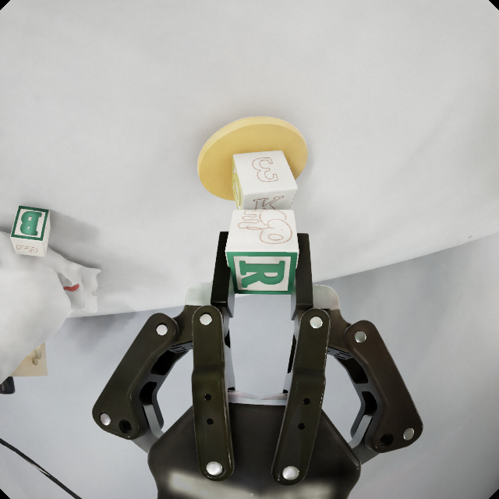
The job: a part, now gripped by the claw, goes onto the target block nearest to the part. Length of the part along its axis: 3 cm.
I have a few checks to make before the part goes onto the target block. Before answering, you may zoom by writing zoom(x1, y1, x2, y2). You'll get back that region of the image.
zoom(200, 180, 340, 320)
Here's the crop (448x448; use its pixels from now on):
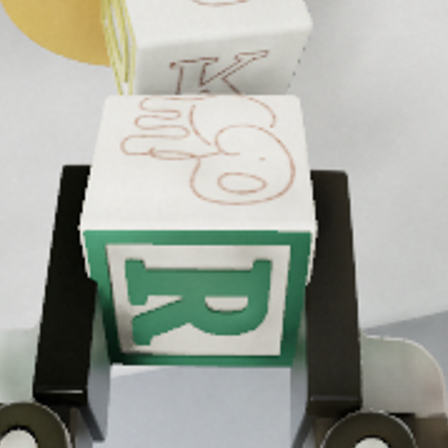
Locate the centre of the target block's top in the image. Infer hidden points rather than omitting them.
[216, 86]
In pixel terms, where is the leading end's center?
[203, 166]
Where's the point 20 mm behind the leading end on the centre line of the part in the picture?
[200, 252]
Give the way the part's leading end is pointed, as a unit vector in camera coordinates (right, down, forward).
[0.07, -0.69, 0.72]
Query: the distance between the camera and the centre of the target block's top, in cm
13.5 cm
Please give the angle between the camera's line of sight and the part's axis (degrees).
39
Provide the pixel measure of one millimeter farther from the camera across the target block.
2.9
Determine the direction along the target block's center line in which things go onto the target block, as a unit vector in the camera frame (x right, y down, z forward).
[-0.22, -0.90, 0.38]
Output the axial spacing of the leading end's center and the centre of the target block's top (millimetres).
14.8
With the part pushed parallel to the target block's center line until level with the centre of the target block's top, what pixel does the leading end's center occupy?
[183, 93]
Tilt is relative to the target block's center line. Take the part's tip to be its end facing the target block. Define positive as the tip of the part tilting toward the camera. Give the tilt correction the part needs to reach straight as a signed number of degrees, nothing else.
27
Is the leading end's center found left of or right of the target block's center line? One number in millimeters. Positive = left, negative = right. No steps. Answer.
5.9
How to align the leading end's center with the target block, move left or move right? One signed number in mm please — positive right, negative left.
5.9
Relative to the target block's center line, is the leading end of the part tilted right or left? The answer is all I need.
Right
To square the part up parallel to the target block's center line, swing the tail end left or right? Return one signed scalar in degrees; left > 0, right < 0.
-10
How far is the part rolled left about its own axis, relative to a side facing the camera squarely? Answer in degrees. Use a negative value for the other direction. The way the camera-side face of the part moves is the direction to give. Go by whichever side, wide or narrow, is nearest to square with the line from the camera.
2
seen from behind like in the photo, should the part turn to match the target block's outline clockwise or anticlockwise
clockwise
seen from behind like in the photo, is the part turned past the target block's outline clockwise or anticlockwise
anticlockwise
